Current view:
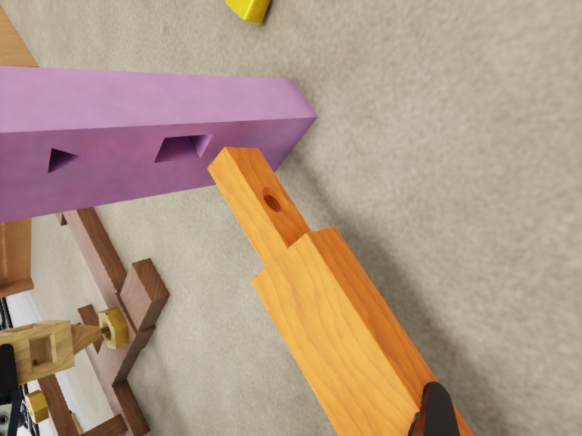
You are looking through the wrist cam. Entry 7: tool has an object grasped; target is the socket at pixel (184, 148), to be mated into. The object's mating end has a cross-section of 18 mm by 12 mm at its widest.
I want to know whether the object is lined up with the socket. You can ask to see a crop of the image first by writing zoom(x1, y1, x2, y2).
zoom(50, 60, 310, 320)
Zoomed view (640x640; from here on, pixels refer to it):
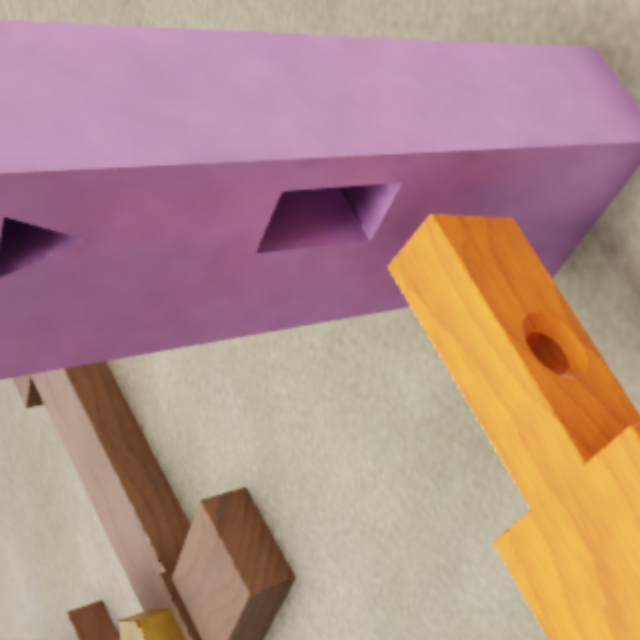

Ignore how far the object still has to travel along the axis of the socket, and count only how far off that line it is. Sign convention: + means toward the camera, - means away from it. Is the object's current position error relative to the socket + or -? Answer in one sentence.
The error is -.

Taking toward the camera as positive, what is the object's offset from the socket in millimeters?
-10.2 mm

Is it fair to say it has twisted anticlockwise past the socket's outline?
No

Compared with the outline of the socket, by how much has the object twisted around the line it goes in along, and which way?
Clockwise, 11°.

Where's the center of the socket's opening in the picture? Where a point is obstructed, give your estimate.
(330, 217)

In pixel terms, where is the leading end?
(451, 241)

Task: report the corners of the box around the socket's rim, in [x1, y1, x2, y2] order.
[255, 182, 402, 253]

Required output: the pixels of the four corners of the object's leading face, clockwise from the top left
(429, 212), (513, 216), (469, 265), (385, 266)

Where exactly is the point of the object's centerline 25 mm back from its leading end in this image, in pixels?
(534, 375)

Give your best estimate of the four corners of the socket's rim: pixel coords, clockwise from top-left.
(282, 191), (402, 182), (371, 240), (255, 253)

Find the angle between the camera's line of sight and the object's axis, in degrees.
63

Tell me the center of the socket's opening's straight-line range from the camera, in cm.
14.7 cm

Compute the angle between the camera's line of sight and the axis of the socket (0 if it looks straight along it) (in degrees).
58

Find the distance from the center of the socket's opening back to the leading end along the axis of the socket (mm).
7.1

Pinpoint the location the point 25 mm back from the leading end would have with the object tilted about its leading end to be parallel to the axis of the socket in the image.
(532, 375)

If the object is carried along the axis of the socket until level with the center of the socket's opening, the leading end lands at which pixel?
(429, 205)
